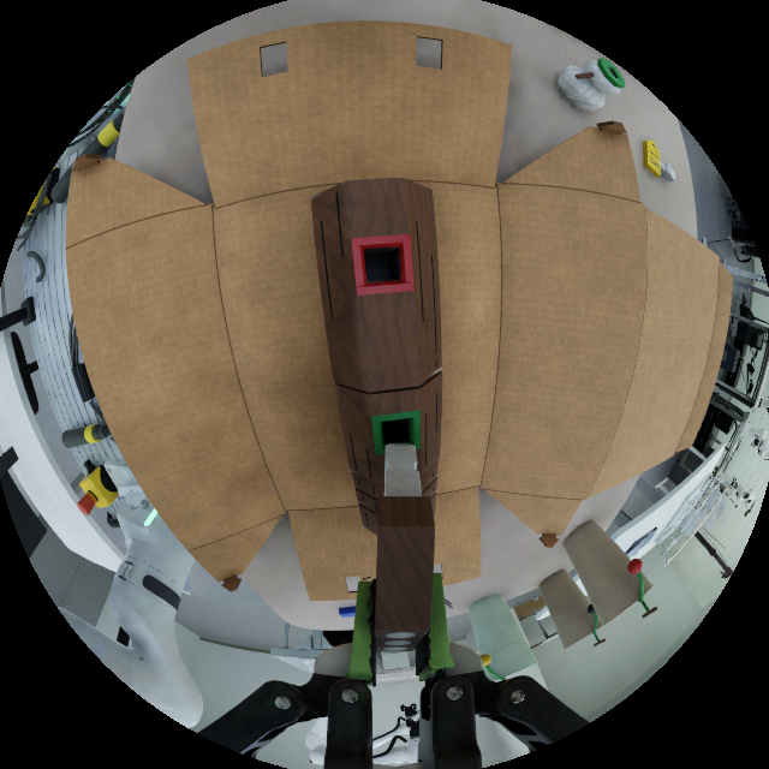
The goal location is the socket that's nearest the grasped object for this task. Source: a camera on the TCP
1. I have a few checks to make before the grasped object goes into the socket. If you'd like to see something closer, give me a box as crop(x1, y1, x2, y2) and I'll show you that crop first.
crop(320, 380, 460, 520)
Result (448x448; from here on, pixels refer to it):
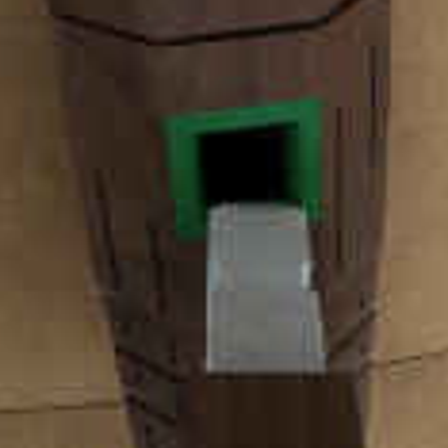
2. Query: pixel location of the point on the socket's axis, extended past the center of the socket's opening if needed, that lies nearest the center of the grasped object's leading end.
(256, 203)
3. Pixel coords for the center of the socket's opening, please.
(247, 172)
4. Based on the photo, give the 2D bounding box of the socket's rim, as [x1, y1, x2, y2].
[192, 122, 298, 219]
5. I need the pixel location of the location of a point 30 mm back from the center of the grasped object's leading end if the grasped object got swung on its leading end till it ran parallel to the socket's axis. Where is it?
(299, 394)
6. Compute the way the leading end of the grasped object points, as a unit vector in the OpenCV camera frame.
[0.01, -0.41, 0.91]
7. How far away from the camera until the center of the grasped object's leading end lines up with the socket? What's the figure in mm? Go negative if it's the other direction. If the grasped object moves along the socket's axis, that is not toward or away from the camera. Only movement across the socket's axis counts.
-4.0
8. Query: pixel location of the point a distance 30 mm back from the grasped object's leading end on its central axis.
(263, 399)
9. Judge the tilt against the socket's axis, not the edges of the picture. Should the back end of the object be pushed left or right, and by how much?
Right, 7°
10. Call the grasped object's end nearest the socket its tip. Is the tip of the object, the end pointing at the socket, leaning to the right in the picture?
Yes
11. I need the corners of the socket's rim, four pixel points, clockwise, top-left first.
(192, 135), (296, 122), (298, 205), (200, 219)
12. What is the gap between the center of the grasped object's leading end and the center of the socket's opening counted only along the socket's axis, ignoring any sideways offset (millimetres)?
7.5 mm
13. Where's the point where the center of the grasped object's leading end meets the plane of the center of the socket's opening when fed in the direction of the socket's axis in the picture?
(245, 197)
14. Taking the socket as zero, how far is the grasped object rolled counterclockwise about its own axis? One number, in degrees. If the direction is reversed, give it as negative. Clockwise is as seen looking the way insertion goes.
-6
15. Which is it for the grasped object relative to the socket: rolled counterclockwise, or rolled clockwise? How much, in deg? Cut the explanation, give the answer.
clockwise, 6 deg
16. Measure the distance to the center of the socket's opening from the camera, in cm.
12.1 cm
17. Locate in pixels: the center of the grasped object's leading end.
(253, 229)
